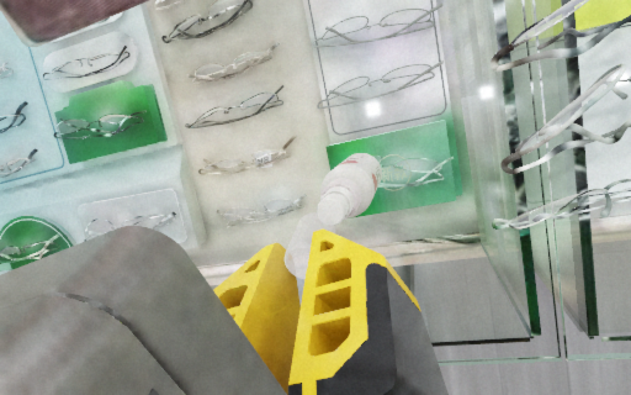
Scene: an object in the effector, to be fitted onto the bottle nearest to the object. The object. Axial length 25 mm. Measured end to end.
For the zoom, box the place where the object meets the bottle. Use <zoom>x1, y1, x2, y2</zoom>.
<zoom>250, 180, 380, 310</zoom>
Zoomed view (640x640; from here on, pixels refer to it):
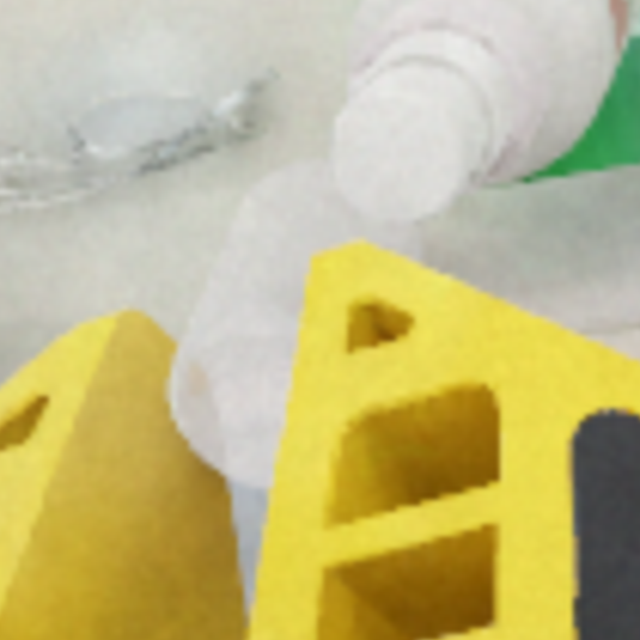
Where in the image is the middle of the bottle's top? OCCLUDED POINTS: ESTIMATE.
(395, 160)
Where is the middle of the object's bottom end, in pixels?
(327, 245)
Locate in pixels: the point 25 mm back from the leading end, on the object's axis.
(267, 412)
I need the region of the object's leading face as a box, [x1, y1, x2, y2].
[234, 160, 421, 327]
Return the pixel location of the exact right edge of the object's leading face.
(422, 250)
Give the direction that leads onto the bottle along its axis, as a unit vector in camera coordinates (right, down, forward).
[0.23, -0.21, 0.95]
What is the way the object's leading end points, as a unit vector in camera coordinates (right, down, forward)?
[0.18, -0.42, 0.89]
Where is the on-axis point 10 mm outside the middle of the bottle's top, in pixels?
(371, 190)
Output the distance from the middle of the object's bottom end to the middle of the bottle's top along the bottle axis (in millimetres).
8 mm
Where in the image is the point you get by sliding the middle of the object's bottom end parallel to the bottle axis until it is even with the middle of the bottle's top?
(347, 219)
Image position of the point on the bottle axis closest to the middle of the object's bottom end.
(376, 183)
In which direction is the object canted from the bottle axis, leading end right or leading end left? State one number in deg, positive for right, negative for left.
-3
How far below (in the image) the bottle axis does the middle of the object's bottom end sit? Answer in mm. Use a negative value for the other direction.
6
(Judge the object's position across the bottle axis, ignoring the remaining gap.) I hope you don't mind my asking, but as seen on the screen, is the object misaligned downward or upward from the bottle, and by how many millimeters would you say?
Downward, 6 mm
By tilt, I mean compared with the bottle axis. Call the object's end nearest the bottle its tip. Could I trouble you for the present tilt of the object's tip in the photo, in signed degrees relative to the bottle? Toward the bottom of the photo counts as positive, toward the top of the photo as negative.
-13°
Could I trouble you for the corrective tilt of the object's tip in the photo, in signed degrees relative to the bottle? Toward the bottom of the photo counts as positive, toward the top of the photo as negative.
+13°
